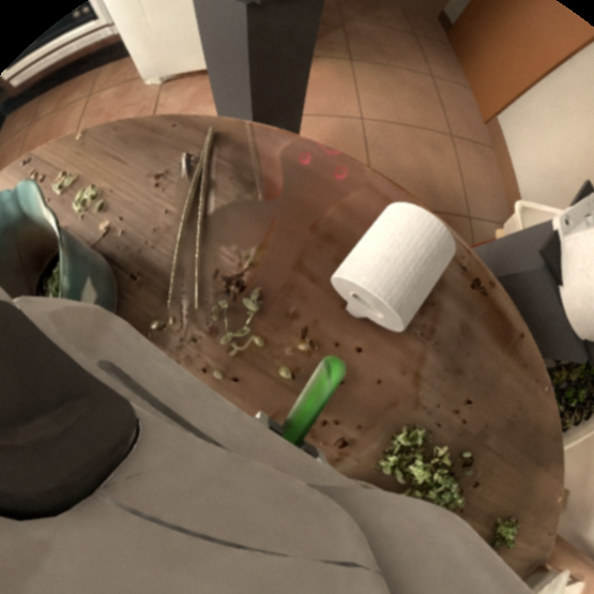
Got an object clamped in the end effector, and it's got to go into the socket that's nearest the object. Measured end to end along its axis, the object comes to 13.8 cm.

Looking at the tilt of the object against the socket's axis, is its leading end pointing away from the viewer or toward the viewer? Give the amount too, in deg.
9 degrees away
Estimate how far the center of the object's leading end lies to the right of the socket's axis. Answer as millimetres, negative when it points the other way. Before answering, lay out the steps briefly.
Leading end at (338, 359), socket at (366, 305)
Gap along the axis ≈ 33.9 mm
Pushed straight in, it lands at (373, 311)
Its miss has a component of 9.0 px to the right
Scale that way ≈ 1.76 px/mm
Offset = 9.0 / 1.76 = 5.1 mm
=> +5.1
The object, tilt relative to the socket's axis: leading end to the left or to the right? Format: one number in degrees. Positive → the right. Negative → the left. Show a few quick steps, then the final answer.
Leading end at (338, 359)
50 mm back along its center line: (289, 434)
If it were straight, that would be at (286, 430)
The difference has a component of 4.7 px to the right
At about 1.79 px/mm, that's 4.7 / 1.79 = 2.6 mm
Its rear end leans asin(2.6 / 50) = 3° that way, so its leading end points to the left
=> -3
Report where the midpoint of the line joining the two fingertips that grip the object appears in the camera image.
(283, 441)
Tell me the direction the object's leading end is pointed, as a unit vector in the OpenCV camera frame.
[0.54, -0.83, 0.15]
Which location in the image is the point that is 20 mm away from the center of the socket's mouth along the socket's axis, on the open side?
(346, 333)
